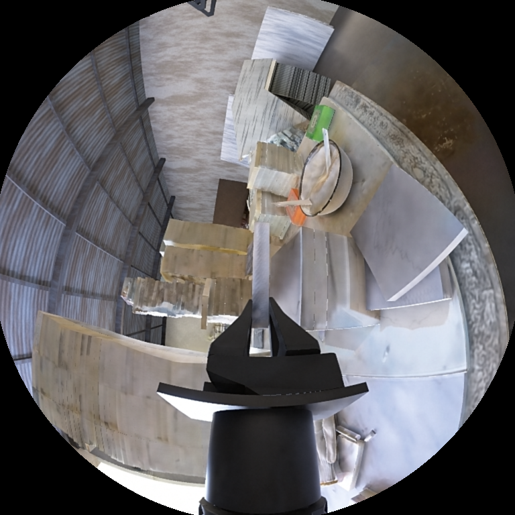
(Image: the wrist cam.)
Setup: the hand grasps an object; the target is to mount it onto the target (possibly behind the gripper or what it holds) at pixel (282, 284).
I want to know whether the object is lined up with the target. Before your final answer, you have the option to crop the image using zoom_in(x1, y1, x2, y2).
zoom_in(180, 170, 390, 380)
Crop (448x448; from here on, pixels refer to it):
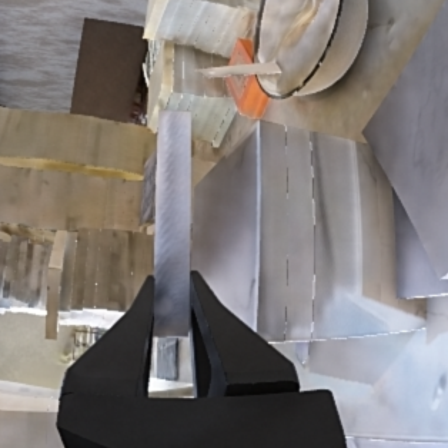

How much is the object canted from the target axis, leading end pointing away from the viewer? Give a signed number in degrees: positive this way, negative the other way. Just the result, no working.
-11

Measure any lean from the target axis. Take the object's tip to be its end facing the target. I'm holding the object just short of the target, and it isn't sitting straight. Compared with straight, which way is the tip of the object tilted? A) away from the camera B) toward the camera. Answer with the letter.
B

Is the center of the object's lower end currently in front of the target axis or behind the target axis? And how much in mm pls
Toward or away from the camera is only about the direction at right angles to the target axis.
Unclear from this view: somewhere between 2 mm in front and 8 mm behind. A closer look or another angle would help.

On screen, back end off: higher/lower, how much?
Lower, 4°

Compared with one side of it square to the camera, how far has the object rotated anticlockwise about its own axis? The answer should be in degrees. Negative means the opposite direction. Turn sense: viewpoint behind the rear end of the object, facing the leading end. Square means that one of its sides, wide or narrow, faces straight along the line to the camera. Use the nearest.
7

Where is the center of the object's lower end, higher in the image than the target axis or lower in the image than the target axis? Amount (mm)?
Higher, 5 mm

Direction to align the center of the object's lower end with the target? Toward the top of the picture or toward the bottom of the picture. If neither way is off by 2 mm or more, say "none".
Down

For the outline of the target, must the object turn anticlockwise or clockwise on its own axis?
Anticlockwise
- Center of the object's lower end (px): (182, 231)
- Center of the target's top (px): (218, 243)
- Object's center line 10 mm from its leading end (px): (164, 230)
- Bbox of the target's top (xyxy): [187, 118, 259, 345]
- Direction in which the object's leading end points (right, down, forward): [1.00, 0.03, 0.02]
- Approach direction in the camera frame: [0.97, 0.12, 0.20]
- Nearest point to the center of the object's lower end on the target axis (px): (182, 239)
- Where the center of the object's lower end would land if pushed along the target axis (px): (219, 234)
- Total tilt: 12 degrees
